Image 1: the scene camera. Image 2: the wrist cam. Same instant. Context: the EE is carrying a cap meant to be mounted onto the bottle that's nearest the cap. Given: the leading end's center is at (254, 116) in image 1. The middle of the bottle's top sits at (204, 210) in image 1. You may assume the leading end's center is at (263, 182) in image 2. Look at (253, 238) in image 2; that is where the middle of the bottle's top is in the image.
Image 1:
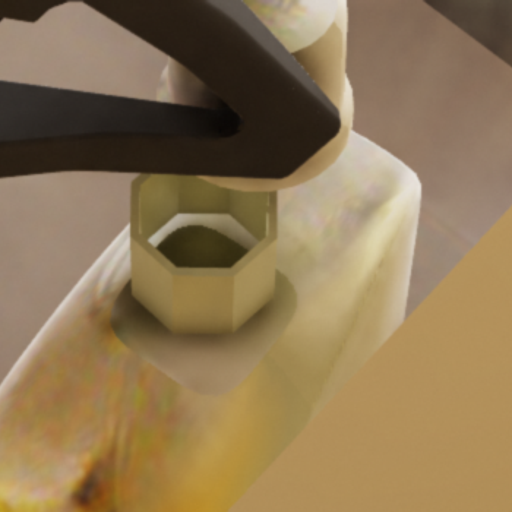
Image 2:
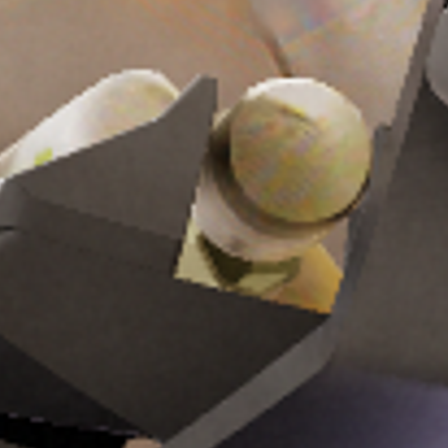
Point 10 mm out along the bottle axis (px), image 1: (204, 180)
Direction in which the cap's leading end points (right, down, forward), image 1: [-0.10, 0.60, 0.80]
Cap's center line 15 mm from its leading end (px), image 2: (283, 166)
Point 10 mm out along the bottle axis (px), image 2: (275, 235)
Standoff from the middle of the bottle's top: 16.5 mm
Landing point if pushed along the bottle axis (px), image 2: (229, 191)
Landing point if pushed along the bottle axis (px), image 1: (252, 166)
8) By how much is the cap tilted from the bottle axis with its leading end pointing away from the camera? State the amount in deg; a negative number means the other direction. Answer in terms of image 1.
-12
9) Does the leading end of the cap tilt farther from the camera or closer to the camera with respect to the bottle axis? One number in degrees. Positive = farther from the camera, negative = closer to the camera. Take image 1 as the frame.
-12
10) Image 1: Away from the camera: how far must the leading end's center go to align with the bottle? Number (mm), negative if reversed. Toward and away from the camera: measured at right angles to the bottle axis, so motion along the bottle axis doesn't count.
-8.0
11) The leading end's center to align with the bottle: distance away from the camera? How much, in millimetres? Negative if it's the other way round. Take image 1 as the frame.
-8.0
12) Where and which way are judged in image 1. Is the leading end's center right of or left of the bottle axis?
Right
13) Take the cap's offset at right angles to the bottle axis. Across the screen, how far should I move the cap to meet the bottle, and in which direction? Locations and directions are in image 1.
7.3 mm to the left
